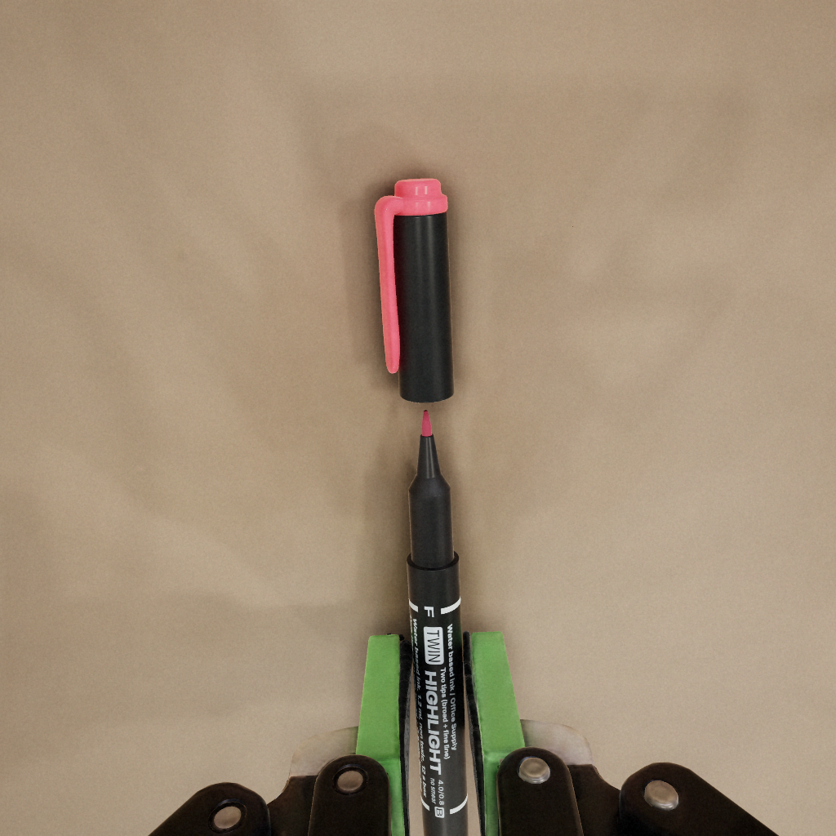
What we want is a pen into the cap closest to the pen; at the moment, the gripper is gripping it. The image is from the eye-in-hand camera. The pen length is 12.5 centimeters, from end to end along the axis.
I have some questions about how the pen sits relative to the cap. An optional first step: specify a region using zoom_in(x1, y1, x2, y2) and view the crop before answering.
zoom_in(350, 360, 520, 530)
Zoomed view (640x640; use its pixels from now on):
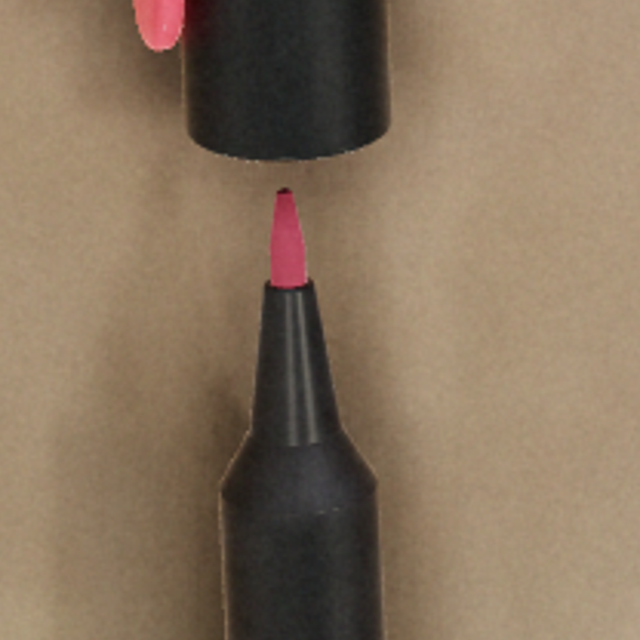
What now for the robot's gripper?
Swing the pen's tail end 6° to the far side, pivoting on its leading end. Move the pen 2.6 mm to the far side. Then slide it straight in.
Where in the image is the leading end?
(284, 187)
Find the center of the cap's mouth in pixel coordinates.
(289, 126)
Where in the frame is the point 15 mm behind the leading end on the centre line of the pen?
(297, 461)
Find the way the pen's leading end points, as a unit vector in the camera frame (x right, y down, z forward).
[-0.05, -0.96, -0.28]
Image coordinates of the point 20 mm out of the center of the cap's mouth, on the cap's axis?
(304, 470)
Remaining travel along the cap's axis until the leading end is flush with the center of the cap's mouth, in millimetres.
2.4 mm
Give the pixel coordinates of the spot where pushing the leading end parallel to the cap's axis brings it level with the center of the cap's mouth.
(282, 143)
